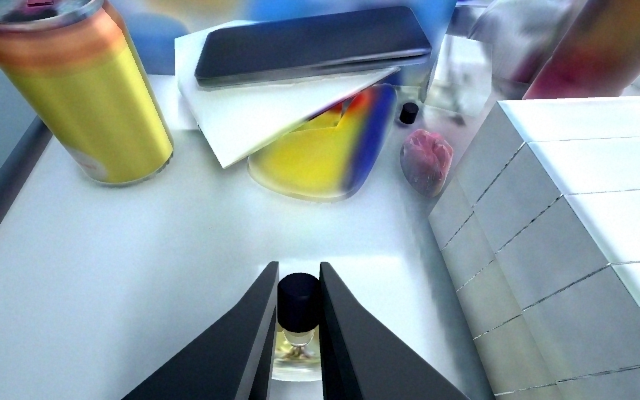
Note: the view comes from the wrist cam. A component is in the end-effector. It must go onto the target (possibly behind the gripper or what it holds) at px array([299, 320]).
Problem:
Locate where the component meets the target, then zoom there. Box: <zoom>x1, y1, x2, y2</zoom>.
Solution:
<zoom>250, 270, 350, 370</zoom>
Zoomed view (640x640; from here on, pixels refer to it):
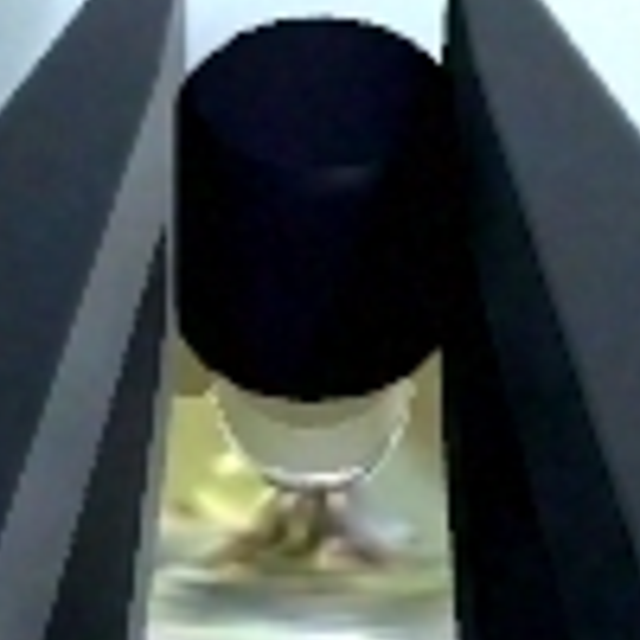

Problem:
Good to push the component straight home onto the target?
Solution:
No. Swing the component's tail end 32.9 degrees towards the camera, pivoting on its leading end. Shift the component 1 mm away from the camera. Then push it straight on.
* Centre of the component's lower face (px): (314, 306)
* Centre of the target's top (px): (313, 320)
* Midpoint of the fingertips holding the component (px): (316, 30)
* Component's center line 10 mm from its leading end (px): (319, 152)
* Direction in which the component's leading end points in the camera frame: [-0.05, 0.93, 0.36]
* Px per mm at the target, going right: 17.9
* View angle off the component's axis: 48.9 degrees
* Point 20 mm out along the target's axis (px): (315, 200)
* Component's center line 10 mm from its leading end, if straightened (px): (315, 247)
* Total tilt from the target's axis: 32.9 degrees
